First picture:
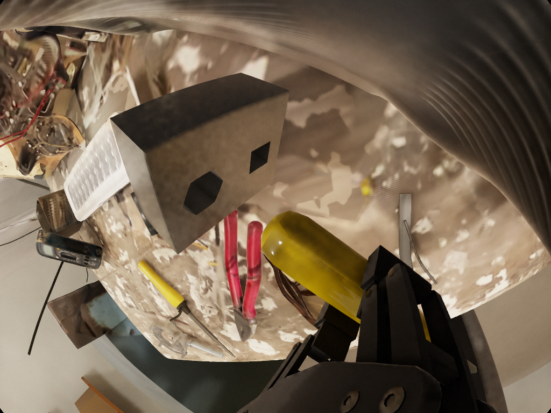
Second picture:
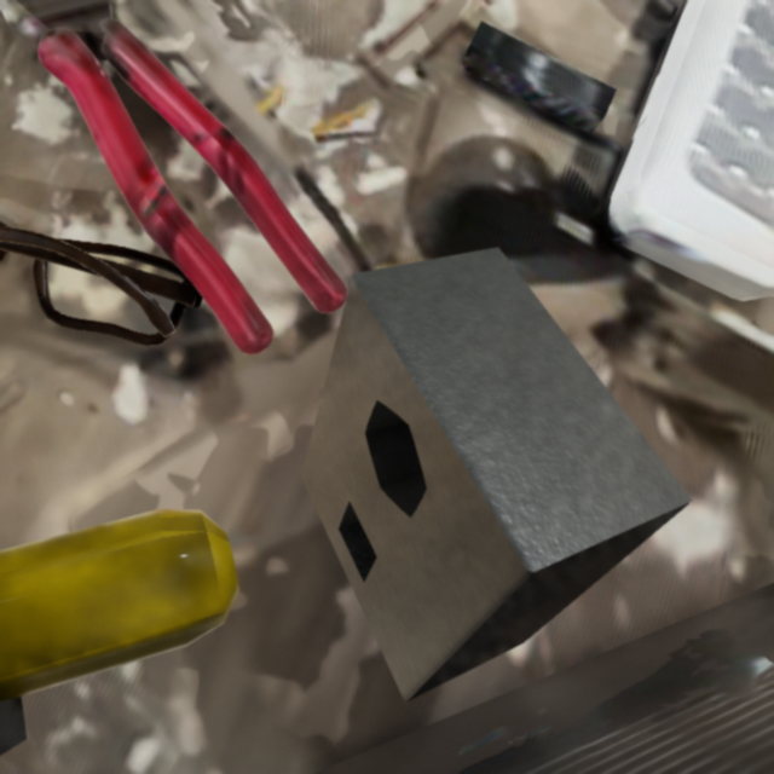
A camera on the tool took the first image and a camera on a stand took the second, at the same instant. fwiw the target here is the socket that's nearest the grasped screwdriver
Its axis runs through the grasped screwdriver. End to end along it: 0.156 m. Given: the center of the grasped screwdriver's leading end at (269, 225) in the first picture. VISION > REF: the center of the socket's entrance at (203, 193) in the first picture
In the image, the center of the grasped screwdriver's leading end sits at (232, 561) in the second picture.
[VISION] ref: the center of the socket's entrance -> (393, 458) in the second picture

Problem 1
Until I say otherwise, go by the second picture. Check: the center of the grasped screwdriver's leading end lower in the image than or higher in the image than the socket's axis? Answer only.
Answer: Lower
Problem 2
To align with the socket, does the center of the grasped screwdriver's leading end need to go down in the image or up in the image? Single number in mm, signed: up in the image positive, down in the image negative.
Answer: 9.7
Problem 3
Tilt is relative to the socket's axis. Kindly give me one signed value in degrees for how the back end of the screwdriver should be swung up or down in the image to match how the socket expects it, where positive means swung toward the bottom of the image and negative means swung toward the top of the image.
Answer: +5°
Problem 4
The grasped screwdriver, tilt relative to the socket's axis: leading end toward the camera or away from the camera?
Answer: Toward
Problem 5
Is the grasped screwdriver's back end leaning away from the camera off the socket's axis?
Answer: Yes
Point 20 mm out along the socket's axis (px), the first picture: (229, 214)
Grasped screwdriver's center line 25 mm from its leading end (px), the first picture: (316, 260)
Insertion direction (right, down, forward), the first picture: [-0.77, -0.55, 0.32]
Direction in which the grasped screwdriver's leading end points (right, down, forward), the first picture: [-0.80, -0.57, 0.18]
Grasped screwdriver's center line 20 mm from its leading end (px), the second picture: (129, 588)
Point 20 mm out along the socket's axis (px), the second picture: (314, 484)
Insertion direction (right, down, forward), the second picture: [0.87, -0.23, 0.43]
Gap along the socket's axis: 41.5 mm
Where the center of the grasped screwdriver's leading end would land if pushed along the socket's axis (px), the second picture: (409, 498)
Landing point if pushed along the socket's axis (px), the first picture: (206, 177)
